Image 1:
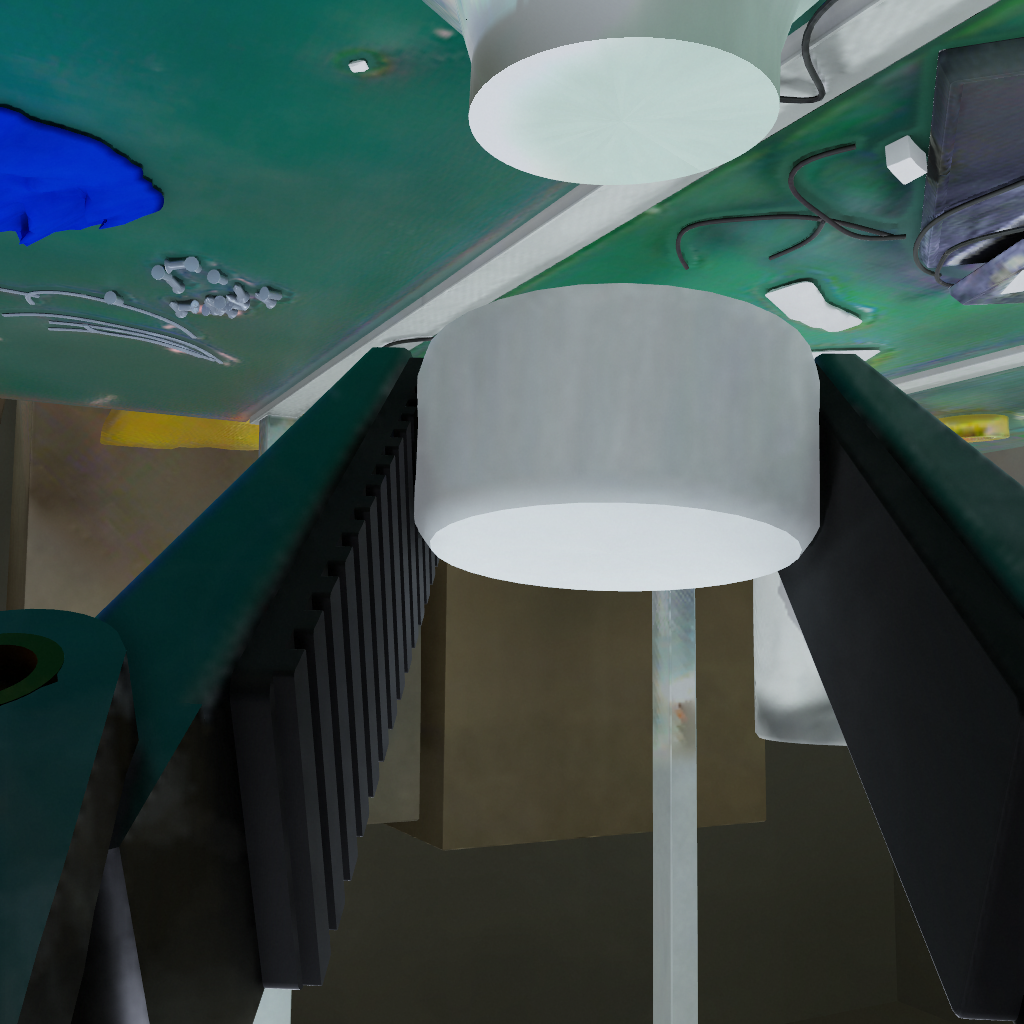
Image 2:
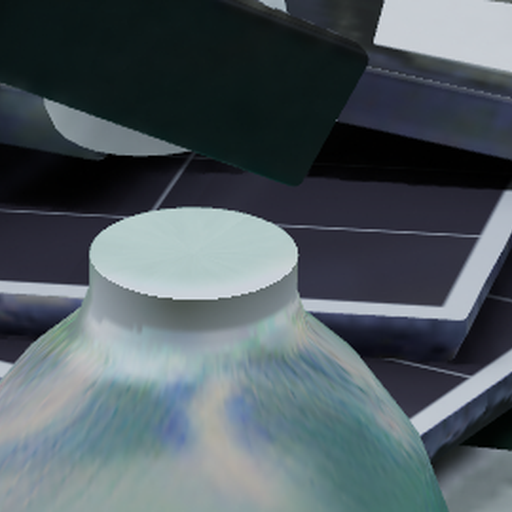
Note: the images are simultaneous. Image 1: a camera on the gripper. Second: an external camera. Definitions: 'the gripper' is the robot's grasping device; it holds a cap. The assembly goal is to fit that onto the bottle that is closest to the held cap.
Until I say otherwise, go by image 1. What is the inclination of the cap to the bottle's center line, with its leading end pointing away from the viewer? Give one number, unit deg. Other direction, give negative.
9
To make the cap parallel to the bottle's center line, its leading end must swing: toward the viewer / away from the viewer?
Toward
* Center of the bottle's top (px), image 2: (193, 252)
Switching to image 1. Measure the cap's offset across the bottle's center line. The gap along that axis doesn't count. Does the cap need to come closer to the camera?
No.
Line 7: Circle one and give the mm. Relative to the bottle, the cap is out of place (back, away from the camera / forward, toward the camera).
Forward, toward the camera, 4 mm
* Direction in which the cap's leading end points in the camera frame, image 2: [0.17, 0.84, 0.52]
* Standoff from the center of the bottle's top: 26 mm
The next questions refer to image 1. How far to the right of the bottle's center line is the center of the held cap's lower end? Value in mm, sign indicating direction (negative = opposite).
-1
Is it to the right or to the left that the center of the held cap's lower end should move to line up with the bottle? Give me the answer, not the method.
Right
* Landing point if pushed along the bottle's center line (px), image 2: (171, 259)
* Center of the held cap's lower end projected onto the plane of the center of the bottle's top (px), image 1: (614, 103)
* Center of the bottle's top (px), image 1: (622, 121)
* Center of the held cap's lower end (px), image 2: (172, 93)
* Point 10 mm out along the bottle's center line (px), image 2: (194, 190)
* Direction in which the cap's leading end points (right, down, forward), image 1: [0.04, -0.96, 0.27]
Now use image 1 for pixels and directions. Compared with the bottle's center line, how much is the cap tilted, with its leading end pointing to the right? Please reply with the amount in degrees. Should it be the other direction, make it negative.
1
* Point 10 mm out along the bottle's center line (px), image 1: (622, 219)
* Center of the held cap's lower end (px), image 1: (615, 373)
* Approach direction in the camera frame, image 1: [0.01, -0.99, 0.11]
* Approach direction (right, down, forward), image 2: [0.02, 0.88, 0.47]
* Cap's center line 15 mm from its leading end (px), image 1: (613, 531)
